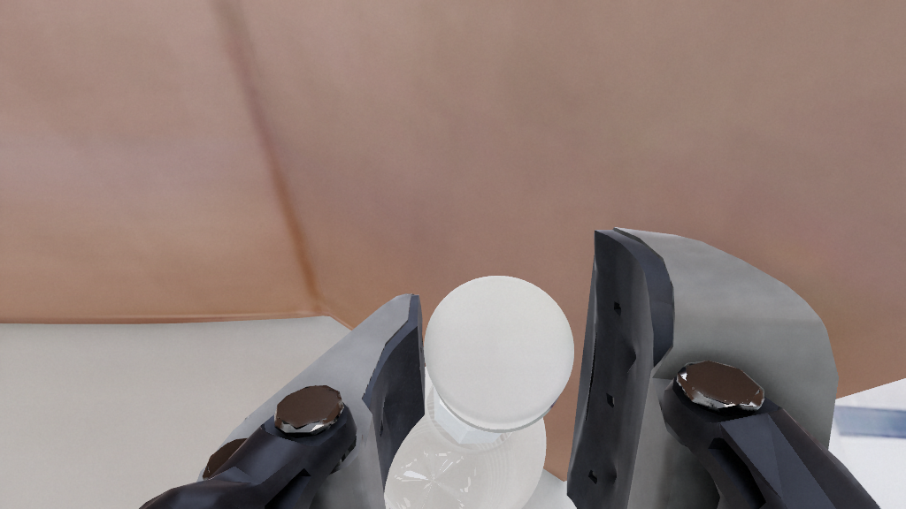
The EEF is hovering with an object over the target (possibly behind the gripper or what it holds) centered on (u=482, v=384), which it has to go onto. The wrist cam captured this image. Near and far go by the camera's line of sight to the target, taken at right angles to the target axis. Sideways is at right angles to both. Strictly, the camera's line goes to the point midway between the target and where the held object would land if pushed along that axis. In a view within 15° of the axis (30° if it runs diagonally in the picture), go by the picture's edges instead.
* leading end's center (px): [497, 362]
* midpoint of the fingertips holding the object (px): [497, 319]
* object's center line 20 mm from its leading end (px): [497, 342]
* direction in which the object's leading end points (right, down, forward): [0.09, 0.41, 0.91]
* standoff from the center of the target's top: 19.2 mm
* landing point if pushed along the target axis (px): [483, 385]
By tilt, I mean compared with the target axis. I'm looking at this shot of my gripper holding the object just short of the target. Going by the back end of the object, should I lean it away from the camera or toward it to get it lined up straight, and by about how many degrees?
Away from the camera, 13°
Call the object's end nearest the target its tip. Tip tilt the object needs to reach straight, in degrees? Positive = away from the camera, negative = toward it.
-13°
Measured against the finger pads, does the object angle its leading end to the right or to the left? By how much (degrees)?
0 deg
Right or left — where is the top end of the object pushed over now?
It is pushed over to the left.
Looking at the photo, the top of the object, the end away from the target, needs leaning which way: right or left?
right
